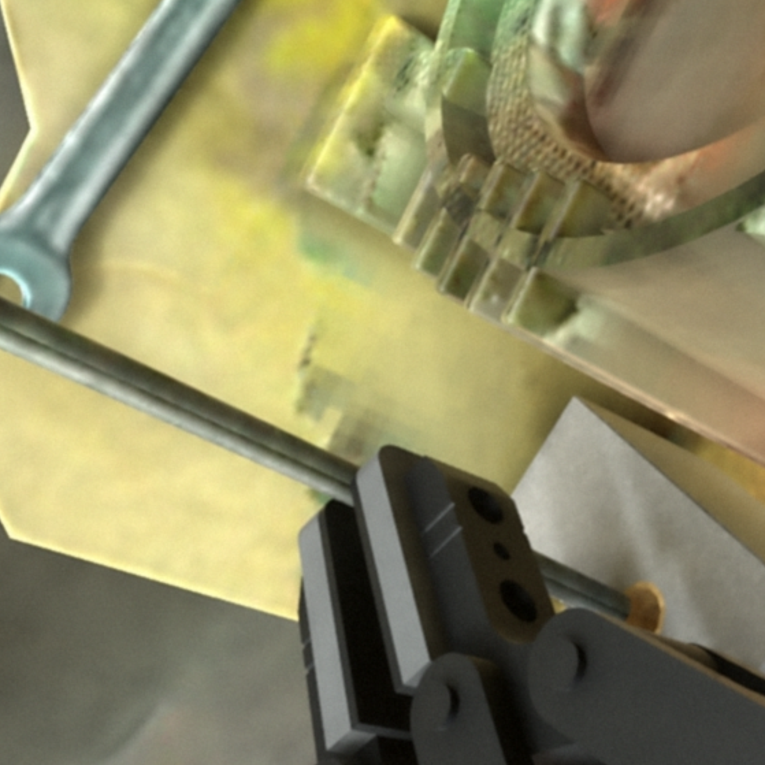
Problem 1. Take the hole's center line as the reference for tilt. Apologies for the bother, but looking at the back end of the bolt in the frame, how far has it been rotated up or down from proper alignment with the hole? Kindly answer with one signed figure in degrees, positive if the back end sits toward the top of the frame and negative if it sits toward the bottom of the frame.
+4°

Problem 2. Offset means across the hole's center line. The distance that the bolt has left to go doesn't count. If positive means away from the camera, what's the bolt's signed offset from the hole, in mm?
+4.8 mm
